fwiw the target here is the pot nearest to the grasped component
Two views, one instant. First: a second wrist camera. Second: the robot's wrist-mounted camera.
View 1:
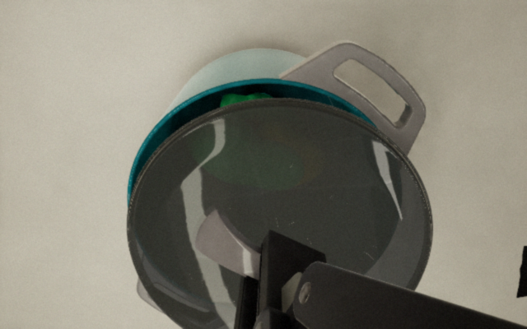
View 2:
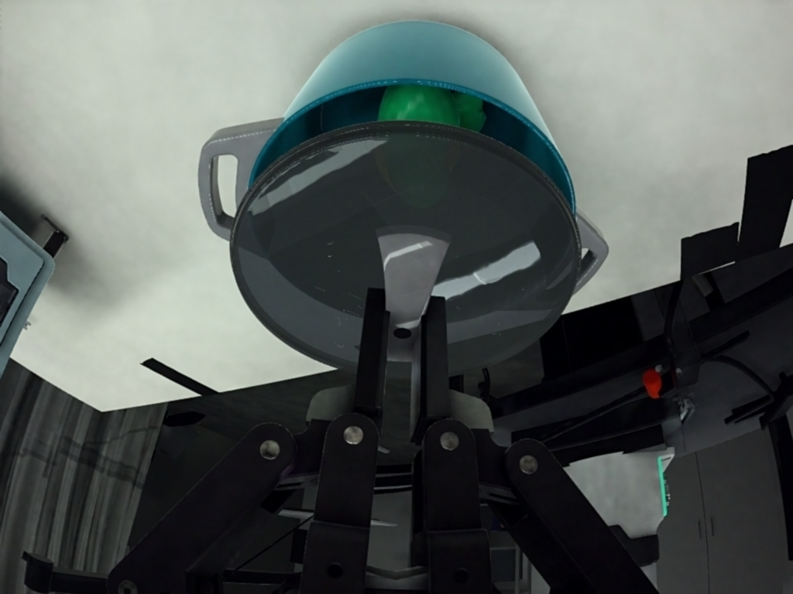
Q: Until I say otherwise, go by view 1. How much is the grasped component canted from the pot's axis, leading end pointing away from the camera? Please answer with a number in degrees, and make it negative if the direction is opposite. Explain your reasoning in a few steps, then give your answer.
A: If it were straight, the grasped component would be seen about 38° from end-on
It's seen about 35° from end-on
Its rear end leans 38 - 35 = 3° closer to the camera, so its leading end points farther from the camera
So: 3
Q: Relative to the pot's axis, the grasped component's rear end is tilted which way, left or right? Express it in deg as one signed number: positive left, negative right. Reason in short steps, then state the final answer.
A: Leading end at (277, 243)
10 mm back along its center line: (277, 260)
If it were straight, that would be at (278, 261)
The difference has a component of 1.6 px left
At about 2.82 px/mm, that's 1.6 / 2.82 = 0.6 mm
Its rear end leans asin(0.6 / 10) = 3° that way, so its leading end points right
So: 3
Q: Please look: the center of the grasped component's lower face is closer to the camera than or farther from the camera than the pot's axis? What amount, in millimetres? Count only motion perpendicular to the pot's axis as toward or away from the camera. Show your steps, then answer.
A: View 1: leading end at (277, 243), pot at (265, 214)
View 2: leading end at (404, 283), pot at (409, 237)
Let g be the gap along the axis, d the offset away from view 1's camera, and s the offset to the right in view 1
s ≈ 4.0 mm
In view 1 it looks 11.1 mm out along the axis: 0.56 g + 0.83 d - 0.02 s = 11.1
In view 2 it looks -0.5 mm across the axis (right is positive): -0.89 d + 0.45 s = -0.5
Solving: g = 16.1 mm, d = 2.6 mm
So: 2.6 mm farther
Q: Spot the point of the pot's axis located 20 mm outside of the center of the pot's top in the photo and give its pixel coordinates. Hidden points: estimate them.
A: (266, 245)
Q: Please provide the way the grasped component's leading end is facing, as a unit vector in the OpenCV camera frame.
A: [0.04, -0.40, 0.92]
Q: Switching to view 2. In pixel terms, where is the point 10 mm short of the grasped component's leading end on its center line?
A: (403, 307)
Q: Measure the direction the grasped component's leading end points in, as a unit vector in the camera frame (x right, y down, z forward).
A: [0.04, -0.76, 0.64]
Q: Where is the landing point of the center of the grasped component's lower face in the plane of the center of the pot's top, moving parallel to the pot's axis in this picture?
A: (406, 246)
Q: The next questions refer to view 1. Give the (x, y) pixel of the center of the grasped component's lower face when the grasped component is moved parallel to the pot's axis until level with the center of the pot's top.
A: (275, 219)
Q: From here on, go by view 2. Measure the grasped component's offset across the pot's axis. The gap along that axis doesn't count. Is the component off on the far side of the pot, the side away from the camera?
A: Yes
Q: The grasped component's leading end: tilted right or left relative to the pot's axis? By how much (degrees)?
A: 1° left
